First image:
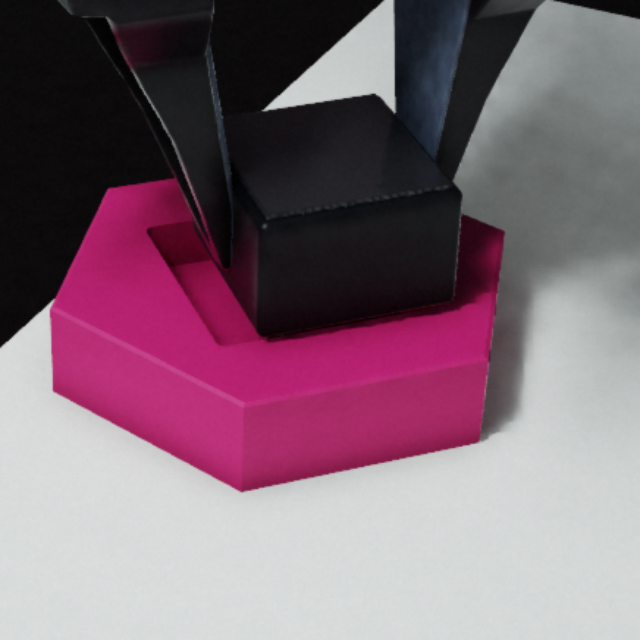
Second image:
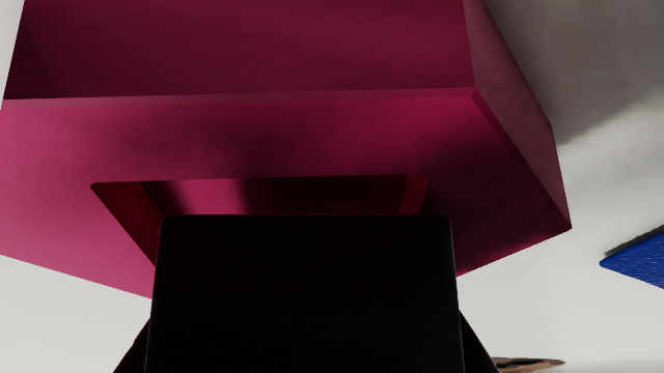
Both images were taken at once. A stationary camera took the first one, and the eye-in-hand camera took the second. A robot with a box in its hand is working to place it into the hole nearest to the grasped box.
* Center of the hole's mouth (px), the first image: (286, 266)
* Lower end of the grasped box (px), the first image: (319, 266)
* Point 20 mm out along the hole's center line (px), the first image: (289, 193)
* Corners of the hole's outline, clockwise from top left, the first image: (143, 228), (345, 195), (436, 307), (219, 347)
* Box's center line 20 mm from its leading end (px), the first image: (322, 193)
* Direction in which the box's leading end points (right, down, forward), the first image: [-0.01, 0.82, 0.58]
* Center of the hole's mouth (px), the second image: (274, 239)
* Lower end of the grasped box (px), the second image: (308, 257)
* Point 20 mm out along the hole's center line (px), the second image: (273, 344)
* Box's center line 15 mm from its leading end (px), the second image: (308, 333)
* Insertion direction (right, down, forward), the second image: [-0.03, -0.91, 0.42]
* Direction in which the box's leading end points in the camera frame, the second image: [-0.01, -0.91, 0.41]
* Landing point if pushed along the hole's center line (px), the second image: (308, 248)
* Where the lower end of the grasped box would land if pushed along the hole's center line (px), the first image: (319, 273)

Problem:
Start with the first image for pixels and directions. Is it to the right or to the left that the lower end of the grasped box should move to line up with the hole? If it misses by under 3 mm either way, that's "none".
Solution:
Left

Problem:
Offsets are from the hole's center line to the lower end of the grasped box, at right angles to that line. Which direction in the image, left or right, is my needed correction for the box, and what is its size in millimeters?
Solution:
Left, 8.0 mm

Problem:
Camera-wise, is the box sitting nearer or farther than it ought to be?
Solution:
nearer

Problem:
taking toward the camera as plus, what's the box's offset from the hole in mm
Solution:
+2.4 mm

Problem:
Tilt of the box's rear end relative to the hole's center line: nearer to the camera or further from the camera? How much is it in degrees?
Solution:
1° nearer

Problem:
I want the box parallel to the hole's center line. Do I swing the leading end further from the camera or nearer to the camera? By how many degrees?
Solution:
1° nearer

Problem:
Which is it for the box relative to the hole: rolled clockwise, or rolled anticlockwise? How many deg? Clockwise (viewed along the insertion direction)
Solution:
1° clockwise

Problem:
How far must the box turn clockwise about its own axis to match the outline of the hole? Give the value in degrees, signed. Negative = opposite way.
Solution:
-1

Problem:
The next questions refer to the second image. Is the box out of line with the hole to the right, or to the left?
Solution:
right

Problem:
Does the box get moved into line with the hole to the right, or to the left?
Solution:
left
